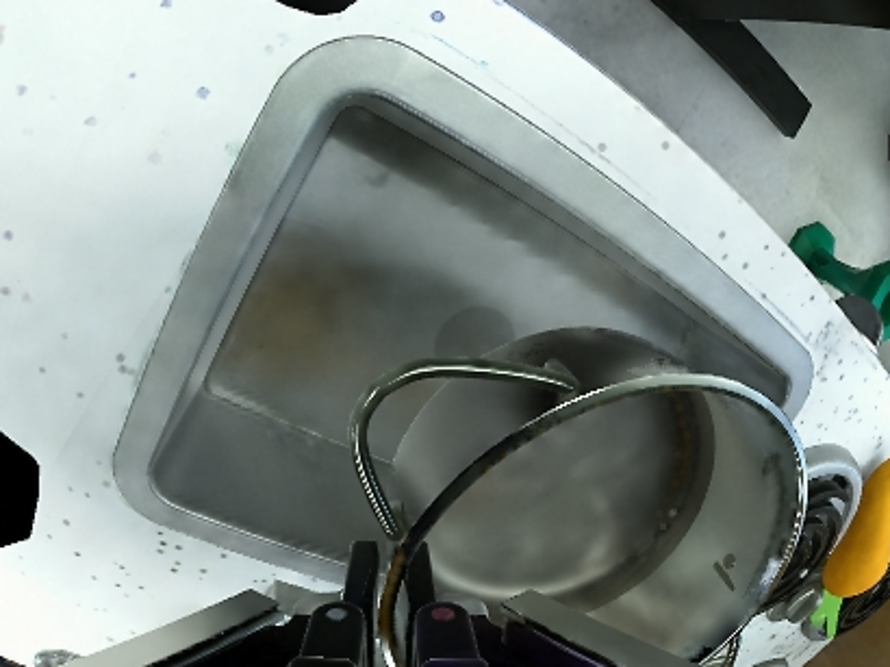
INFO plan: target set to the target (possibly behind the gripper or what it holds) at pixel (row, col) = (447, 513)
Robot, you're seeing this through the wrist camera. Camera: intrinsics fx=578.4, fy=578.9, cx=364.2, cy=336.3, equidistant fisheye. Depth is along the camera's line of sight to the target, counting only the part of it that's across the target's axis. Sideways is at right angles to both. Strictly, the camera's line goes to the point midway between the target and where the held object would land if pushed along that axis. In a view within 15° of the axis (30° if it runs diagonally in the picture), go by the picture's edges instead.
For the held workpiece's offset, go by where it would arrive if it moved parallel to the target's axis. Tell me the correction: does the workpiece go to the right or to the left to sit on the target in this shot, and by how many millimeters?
To the left, 7 millimeters
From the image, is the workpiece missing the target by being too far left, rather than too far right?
No
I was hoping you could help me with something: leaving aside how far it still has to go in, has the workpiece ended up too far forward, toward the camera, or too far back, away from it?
back
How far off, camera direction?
9 mm too far from the camera.
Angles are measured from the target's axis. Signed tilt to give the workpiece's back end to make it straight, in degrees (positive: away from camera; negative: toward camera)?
+8°
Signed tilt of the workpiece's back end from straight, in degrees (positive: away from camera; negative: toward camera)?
-8°
